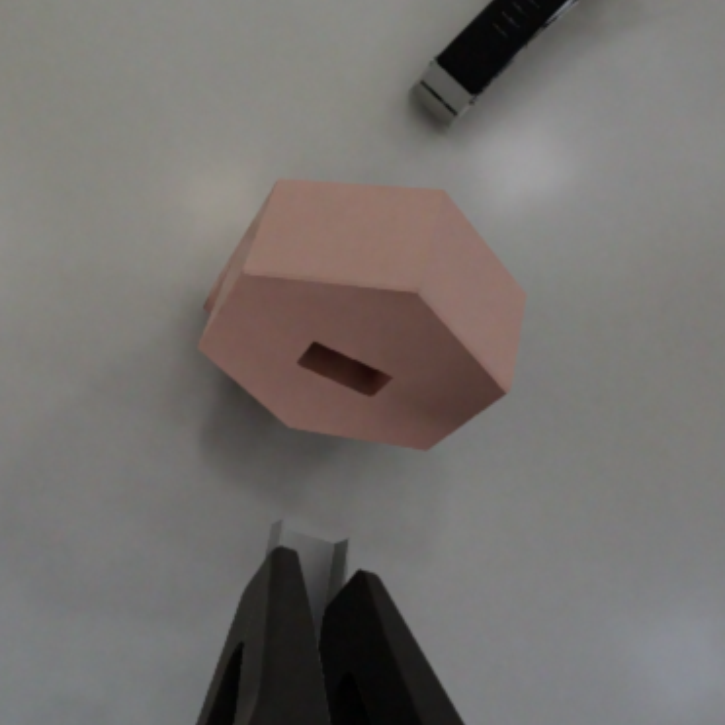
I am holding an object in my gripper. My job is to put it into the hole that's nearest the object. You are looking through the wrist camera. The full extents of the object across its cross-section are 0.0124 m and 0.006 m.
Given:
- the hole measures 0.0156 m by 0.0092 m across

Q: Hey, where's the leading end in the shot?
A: [310, 532]
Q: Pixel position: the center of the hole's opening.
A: [343, 370]
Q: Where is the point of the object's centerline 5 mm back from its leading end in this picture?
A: [305, 561]
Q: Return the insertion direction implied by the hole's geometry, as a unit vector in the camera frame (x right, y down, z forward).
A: [0.31, -0.80, 0.51]
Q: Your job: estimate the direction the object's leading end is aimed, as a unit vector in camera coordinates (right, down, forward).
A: [0.20, -0.89, 0.42]
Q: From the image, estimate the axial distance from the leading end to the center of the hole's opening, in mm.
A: 29.3
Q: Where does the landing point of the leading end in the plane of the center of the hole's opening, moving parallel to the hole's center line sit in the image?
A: [351, 387]
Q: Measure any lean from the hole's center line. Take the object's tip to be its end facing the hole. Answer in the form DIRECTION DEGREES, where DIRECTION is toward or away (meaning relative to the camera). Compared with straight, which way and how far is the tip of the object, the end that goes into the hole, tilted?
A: toward 7
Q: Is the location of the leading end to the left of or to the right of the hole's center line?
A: right
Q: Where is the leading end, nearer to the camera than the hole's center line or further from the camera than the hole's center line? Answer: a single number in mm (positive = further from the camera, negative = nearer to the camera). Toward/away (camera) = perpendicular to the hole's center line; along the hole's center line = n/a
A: 5.0
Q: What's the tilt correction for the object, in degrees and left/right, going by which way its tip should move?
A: 6° right
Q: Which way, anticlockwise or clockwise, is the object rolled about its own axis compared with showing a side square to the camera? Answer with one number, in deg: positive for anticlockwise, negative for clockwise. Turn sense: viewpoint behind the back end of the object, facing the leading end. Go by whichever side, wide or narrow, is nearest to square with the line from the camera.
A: -21
